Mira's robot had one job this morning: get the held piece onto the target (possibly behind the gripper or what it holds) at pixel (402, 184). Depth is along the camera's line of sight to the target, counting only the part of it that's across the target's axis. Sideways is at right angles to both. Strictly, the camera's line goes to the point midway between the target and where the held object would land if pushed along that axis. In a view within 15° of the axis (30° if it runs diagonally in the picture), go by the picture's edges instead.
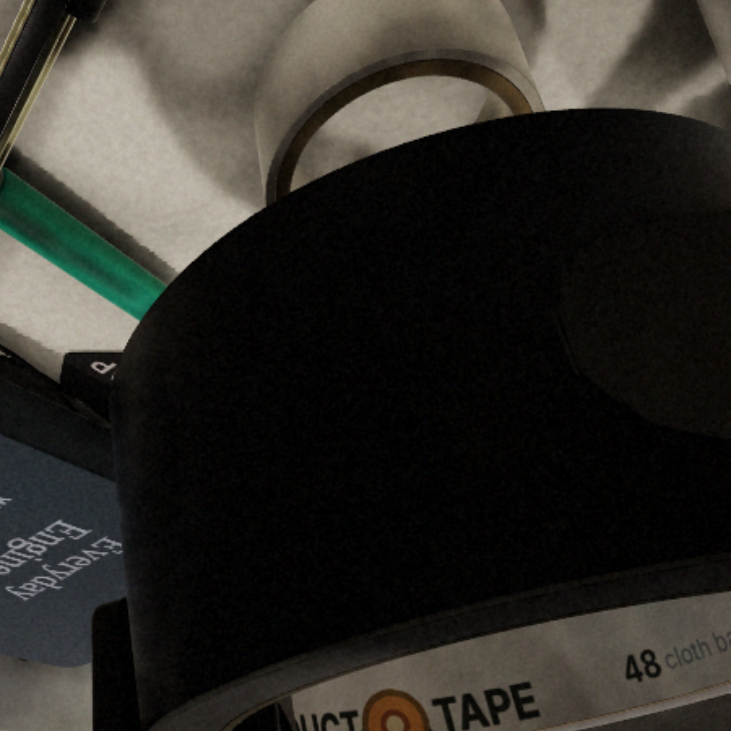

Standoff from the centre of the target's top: 4.03 cm
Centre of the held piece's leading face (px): [426, 380]
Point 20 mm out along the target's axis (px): [424, 270]
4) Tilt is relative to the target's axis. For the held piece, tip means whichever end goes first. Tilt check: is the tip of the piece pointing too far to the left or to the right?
left
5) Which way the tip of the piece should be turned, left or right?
It should be turned to the right.
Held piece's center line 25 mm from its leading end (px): [471, 528]
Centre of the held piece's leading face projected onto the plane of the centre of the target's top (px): [383, 194]
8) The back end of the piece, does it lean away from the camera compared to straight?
Yes
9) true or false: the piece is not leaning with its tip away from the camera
true
